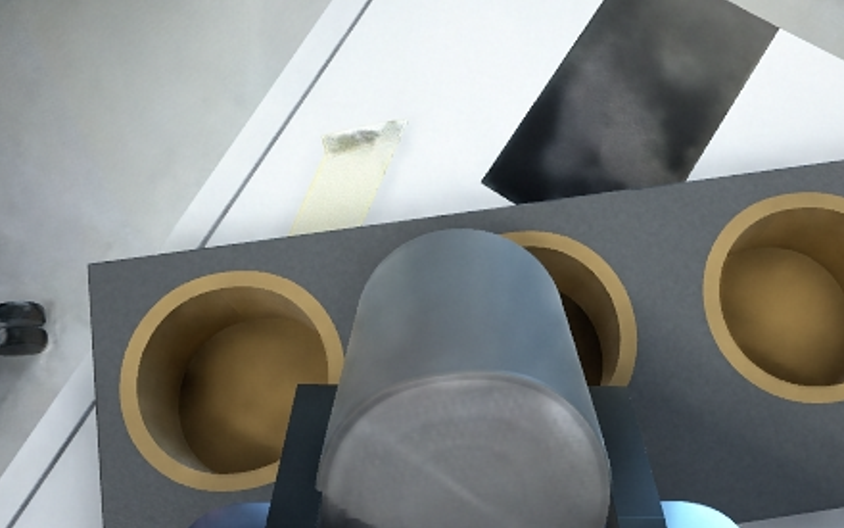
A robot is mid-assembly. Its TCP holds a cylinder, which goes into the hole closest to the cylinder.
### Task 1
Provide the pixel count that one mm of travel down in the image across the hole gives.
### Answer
4.2
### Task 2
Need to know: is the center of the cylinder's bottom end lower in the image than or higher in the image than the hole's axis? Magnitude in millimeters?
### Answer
Lower, 3.3 mm
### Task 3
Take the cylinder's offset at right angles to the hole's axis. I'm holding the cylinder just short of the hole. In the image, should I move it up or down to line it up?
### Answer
up
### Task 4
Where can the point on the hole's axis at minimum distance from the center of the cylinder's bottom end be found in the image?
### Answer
(532, 310)
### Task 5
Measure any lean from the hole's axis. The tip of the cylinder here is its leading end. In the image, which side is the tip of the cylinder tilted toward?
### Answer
Left
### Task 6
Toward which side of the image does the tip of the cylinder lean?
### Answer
Left
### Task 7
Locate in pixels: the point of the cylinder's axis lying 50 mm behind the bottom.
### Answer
(463, 458)
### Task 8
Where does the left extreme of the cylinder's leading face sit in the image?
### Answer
(356, 326)
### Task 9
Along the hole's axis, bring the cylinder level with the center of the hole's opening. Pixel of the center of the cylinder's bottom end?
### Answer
(462, 349)
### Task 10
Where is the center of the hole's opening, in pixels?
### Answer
(526, 335)
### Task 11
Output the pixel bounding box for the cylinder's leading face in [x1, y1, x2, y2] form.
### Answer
[356, 227, 562, 414]
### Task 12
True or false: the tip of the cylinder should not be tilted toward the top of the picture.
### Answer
True
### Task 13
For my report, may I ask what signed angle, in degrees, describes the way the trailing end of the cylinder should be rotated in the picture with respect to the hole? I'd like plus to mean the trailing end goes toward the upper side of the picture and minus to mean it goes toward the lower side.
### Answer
+39°
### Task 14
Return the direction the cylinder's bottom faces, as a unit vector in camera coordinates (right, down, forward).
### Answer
[-0.03, -0.45, 0.89]
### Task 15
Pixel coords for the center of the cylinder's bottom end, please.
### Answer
(460, 325)
